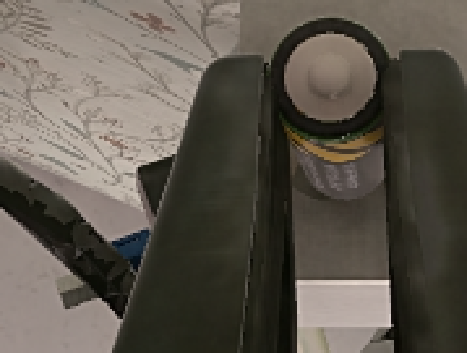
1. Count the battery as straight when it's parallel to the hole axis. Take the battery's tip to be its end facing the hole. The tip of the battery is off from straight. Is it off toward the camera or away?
away
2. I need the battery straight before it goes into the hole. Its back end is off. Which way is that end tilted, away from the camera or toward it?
Toward the camera.
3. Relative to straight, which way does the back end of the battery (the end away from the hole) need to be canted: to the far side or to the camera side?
Far side
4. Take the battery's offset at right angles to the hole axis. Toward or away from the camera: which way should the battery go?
Away from the camera
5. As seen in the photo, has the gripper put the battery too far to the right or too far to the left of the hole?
It has put it too far to the right.
